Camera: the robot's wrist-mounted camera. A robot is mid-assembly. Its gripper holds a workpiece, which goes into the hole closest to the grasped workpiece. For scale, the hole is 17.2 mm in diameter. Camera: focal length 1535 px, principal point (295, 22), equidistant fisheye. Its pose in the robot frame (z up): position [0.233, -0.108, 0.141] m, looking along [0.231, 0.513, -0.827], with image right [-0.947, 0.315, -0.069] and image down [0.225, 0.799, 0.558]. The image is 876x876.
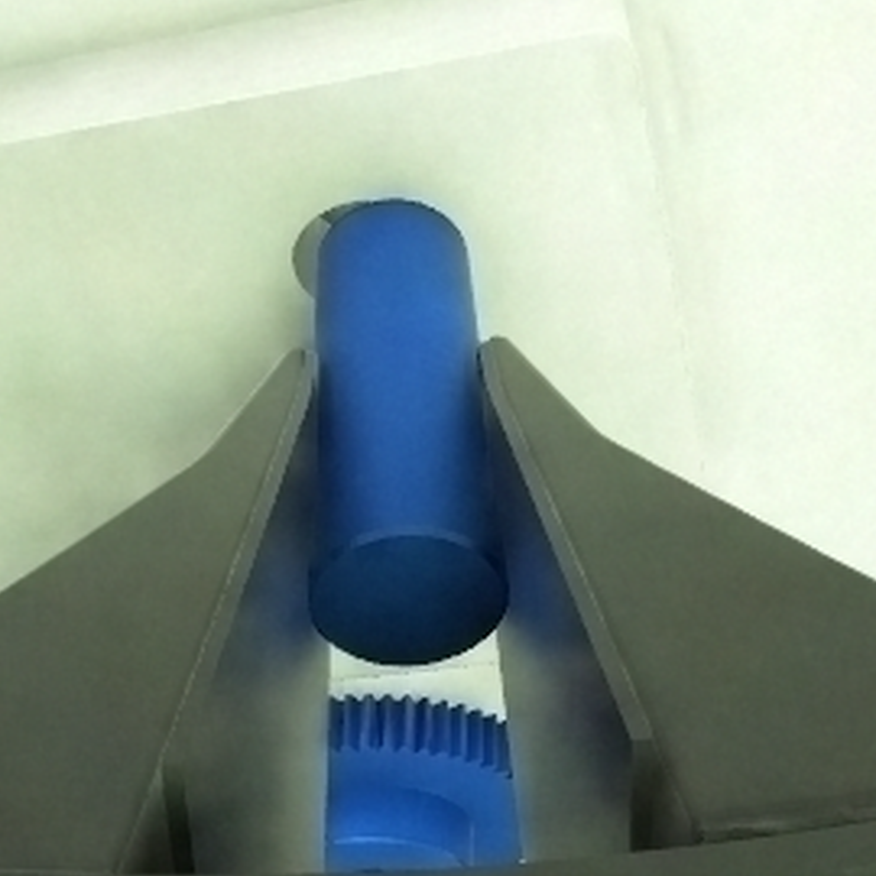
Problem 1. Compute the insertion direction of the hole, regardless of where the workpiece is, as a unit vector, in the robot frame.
[0.00, 0.00, -1.00]

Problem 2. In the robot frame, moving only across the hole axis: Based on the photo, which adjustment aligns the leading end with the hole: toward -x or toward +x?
+x

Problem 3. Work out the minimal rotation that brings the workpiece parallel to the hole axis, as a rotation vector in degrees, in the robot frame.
[-9, 5, 0]

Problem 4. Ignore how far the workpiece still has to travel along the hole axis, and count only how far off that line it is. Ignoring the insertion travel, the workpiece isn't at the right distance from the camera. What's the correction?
Move it farther from the camera.

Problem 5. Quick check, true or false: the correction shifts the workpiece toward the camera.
False

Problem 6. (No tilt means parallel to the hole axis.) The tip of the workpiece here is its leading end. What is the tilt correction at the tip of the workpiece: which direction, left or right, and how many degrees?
Right, 2°

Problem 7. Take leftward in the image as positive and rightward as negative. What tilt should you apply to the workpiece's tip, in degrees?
-2°

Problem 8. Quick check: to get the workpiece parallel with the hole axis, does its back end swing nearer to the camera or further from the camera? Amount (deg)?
further, 10°

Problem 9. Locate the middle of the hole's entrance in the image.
(373, 263)

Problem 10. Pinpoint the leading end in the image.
(392, 261)

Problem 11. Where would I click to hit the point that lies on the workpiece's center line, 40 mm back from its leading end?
(404, 524)

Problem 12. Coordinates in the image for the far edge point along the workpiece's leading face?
(390, 324)

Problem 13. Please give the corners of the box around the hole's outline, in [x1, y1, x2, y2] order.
[293, 202, 454, 320]

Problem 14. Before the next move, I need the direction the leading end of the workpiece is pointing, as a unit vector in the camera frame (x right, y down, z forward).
[0.03, -0.40, 0.92]

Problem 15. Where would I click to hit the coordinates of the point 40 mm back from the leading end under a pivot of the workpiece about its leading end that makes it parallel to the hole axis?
(381, 580)

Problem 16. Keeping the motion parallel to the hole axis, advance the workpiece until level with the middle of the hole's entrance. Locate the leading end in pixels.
(393, 235)

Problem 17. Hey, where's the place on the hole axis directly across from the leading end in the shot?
(372, 290)
